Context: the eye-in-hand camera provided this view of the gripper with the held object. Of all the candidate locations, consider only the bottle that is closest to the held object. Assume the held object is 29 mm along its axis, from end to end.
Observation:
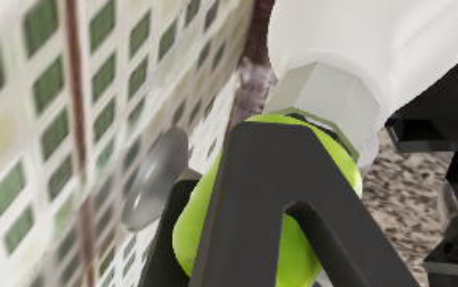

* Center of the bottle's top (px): (306, 147)
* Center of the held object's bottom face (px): (297, 164)
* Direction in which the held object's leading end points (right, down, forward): [0.49, -0.66, 0.57]
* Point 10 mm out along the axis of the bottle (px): (285, 187)
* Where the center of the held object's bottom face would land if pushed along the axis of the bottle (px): (303, 152)
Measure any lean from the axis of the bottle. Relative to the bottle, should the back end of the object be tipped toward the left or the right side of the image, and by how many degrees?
Toward the right side, 4 degrees
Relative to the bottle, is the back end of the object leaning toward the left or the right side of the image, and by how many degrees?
Toward the left side, 4 degrees
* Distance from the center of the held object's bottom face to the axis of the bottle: 1.7 mm
